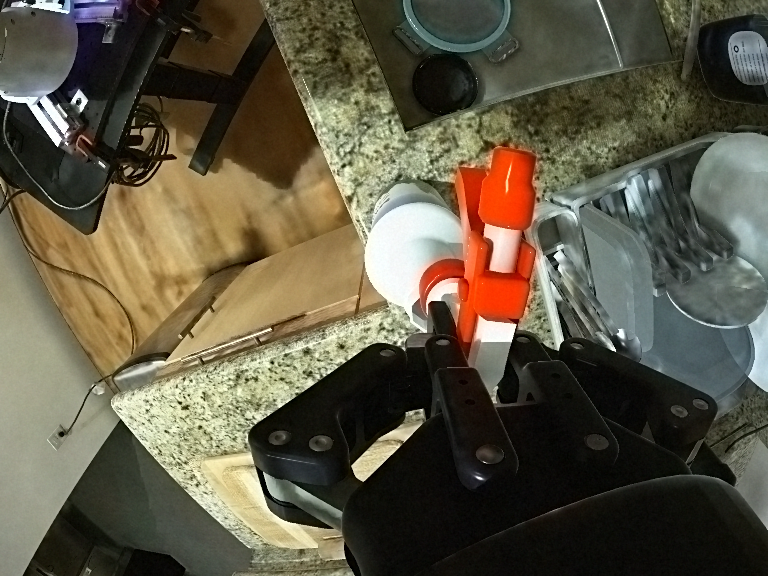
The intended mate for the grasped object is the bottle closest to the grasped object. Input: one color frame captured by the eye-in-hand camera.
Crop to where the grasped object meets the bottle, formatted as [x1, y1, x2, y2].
[330, 180, 570, 420]
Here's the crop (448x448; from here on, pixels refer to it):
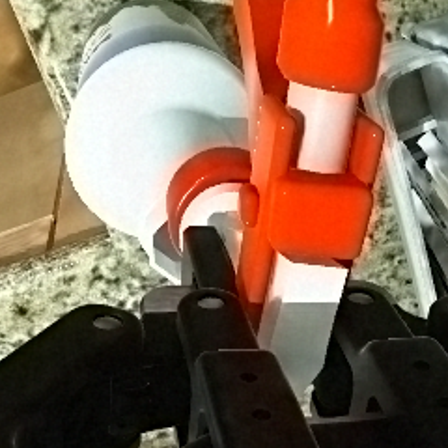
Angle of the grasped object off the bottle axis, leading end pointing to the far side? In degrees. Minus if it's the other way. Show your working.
If it were straight, the grasped object would be seen about 26° from end-on
It's seen about 26° from end-on
Its back end leans 26 - 26 = 0°
Answer: 0
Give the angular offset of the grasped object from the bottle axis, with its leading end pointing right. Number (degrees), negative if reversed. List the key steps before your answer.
Leading end at (223,201)
50 mm back along its center line: (253,296)
If it were straight, that would be at (255,293)
The difference has a component of 2.4 px left
At about 4.49 px/mm, that's 2.4 / 4.49 = 0.5 mm
Its back end leans asin(0.5 / 50) = 1° that way, so its leading end points right
Answer: 1
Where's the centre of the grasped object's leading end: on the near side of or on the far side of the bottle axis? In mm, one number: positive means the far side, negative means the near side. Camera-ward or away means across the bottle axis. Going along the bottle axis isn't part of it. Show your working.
Leading end at (223,201), bottle at (191,245)
Gap along the axis ≈ 5.1 mm
Pushed straight on, it lands at (220,193)
Its miss has a component of 41.7 px to the near side
Scale that way ≈ 3.05 px/mm
Offset = 41.7 / 3.05 = 13.7 mm
Answer: -13.7
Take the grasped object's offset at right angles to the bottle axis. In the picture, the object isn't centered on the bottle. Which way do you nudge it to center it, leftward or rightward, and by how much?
Leftward, 12.5 mm
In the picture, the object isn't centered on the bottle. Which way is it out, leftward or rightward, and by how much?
Rightward, 12.5 mm
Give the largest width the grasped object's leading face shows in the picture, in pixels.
116
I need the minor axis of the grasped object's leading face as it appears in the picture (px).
104
